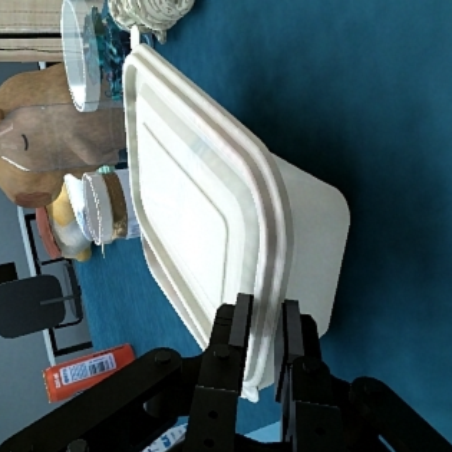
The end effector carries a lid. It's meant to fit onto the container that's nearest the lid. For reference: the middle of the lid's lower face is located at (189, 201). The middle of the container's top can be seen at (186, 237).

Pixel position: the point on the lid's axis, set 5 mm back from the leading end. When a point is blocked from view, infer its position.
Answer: (181, 203)
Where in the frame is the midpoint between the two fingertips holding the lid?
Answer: (263, 325)
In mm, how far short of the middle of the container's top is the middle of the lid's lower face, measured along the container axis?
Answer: 6 mm
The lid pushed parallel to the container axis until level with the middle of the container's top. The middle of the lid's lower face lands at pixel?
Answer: (199, 200)
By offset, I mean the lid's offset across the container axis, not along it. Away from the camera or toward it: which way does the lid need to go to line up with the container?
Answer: away
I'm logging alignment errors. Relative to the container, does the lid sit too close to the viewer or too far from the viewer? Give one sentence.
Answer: It sits too close to the viewer.
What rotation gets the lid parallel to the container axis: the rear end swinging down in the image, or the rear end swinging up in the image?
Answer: Up
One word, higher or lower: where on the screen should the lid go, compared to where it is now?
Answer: lower
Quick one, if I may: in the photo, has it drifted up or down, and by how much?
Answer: Up, 20 mm
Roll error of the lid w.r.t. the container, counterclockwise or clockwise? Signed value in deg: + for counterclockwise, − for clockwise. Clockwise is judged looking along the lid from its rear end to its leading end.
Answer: -10
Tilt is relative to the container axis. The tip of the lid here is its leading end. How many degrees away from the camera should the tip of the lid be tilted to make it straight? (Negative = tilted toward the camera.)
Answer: 2°
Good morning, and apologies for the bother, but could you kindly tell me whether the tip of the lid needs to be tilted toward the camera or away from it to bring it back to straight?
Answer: Away
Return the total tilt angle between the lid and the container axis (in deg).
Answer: 3 deg
